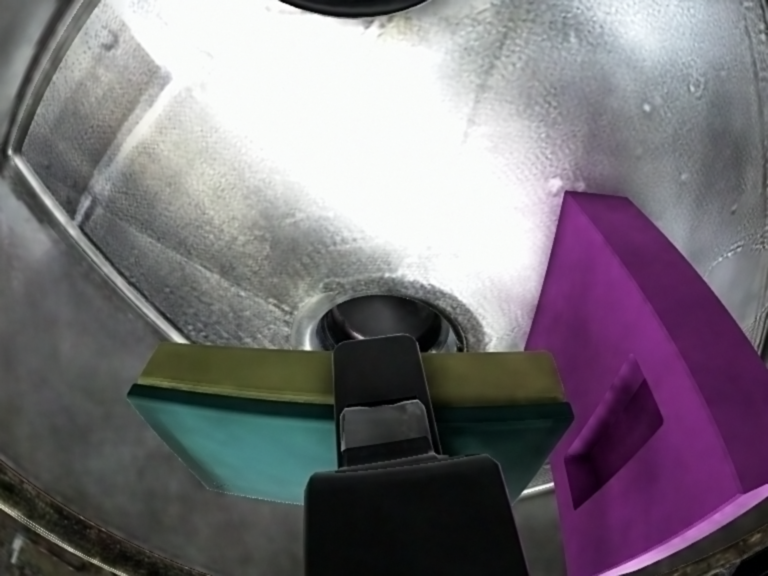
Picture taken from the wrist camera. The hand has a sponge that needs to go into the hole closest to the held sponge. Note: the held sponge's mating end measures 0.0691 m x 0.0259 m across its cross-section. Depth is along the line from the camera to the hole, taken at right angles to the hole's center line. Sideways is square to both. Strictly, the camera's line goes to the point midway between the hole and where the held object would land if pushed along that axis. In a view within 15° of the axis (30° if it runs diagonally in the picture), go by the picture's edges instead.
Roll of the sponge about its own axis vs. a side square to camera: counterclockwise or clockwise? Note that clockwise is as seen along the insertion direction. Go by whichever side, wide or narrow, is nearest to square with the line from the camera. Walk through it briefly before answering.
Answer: Across its leading end, its midline runs from (526, 410) to (539, 474)
Square to the camera, that would run from (531, 404) to (533, 477)
So it's rolled about 28° counterclockwise
=> counterclockwise
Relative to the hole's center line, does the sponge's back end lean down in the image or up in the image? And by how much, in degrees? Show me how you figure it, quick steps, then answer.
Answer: Leading end at (533, 441)
50 mm back along its center line: (385, 445)
If it were straight, that would be at (385, 443)
The difference has a component of 1.4 px down in the image
At about 2.95 px/mm, that's 1.4 / 2.95 = 0.5 mm
Its back end leans asin(0.5 / 50) = 1° that way, so its leading end points up in the image
=> down, 1°
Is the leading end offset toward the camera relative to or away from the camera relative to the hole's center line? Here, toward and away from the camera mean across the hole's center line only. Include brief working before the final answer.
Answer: Leading end at (533, 441), hole at (602, 445)
Gap along the axis ≈ 25.3 mm
Pushed straight in, it lands at (597, 434)
Its miss has a component of 4.4 px away from the camera
Scale that way ≈ 1.3 px/mm
Offset = 4.4 / 1.3 = 3.4 mm
=> away
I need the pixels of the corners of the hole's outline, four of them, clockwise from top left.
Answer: (631, 349), (664, 422), (574, 512), (563, 457)
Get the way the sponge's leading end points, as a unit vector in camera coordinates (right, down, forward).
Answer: [1.00, 0.00, -0.07]
